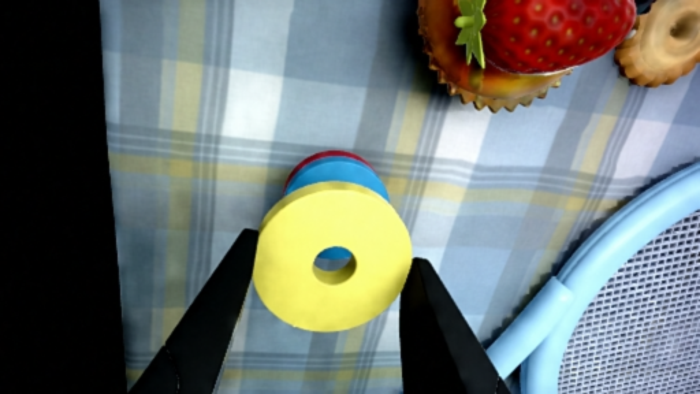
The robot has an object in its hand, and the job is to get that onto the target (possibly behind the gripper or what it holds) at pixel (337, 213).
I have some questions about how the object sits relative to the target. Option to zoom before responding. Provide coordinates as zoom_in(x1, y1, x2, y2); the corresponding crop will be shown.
zoom_in(180, 50, 480, 350)
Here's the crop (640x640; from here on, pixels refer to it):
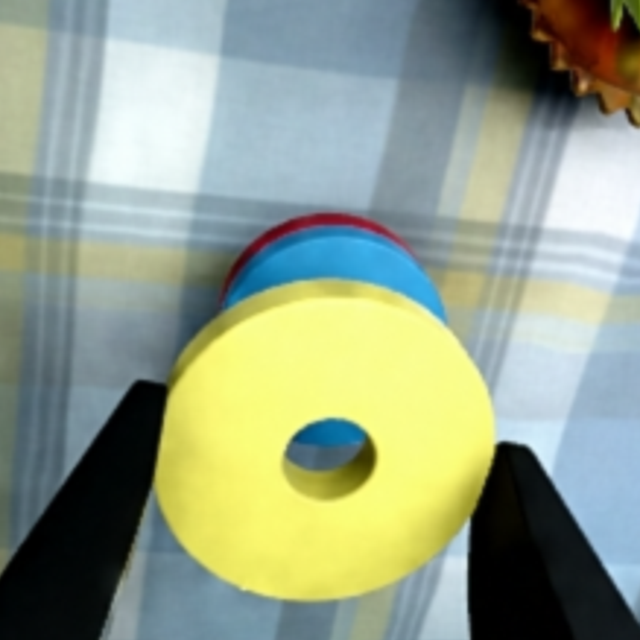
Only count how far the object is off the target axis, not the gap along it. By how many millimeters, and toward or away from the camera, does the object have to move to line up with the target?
9 mm away from the camera.
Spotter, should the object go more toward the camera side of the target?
No
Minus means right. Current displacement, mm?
5 mm
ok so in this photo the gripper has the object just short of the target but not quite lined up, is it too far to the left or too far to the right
too far to the left
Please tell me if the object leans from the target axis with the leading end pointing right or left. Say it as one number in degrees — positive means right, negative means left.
-2
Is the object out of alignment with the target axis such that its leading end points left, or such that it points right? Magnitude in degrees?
2° left
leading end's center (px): (322, 431)
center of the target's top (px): (335, 347)
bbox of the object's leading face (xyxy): [155, 277, 478, 565]
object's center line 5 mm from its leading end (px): (326, 450)
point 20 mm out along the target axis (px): (347, 398)
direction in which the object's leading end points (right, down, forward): [-0.17, -0.35, 0.92]
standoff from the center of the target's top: 44 mm
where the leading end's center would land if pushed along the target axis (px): (300, 308)
